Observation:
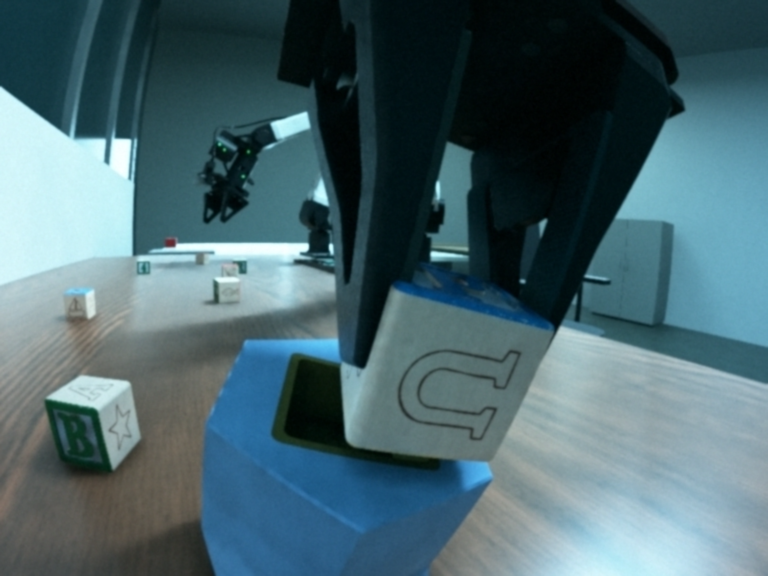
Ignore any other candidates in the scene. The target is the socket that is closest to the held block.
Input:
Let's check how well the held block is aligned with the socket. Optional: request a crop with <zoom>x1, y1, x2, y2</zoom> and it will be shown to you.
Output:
<zoom>240, 186, 630, 576</zoom>
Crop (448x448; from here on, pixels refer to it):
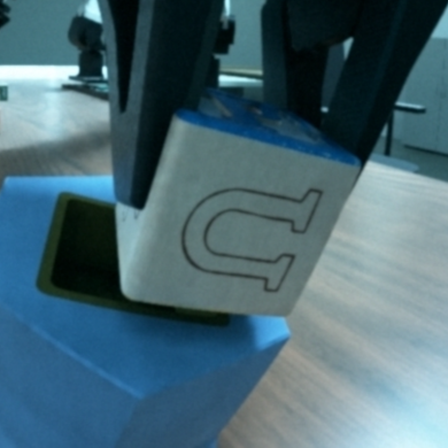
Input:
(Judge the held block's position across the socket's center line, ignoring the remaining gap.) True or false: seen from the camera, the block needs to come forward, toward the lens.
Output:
False
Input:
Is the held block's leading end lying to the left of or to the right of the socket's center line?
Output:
right
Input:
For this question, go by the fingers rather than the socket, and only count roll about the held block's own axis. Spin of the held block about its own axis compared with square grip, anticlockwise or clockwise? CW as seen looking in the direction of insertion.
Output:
clockwise
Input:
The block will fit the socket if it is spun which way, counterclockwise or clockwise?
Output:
clockwise
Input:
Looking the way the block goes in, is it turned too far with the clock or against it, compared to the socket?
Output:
Against it
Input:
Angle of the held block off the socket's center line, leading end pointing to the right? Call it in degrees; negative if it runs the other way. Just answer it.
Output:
2
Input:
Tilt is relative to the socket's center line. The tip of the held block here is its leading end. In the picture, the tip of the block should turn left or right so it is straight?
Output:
left
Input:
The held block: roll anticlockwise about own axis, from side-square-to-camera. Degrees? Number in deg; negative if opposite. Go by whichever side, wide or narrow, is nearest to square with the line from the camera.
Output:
22
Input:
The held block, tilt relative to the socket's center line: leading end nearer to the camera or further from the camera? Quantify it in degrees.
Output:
nearer, 4°
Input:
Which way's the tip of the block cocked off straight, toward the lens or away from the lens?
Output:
Toward
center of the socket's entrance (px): (134, 252)
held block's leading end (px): (195, 262)
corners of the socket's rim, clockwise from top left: (68, 196), (195, 227), (218, 318), (48, 286)
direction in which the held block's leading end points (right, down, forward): [-0.29, 0.93, 0.23]
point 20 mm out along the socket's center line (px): (164, 168)
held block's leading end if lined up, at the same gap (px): (142, 230)
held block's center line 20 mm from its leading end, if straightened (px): (233, 171)
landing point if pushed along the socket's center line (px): (185, 284)
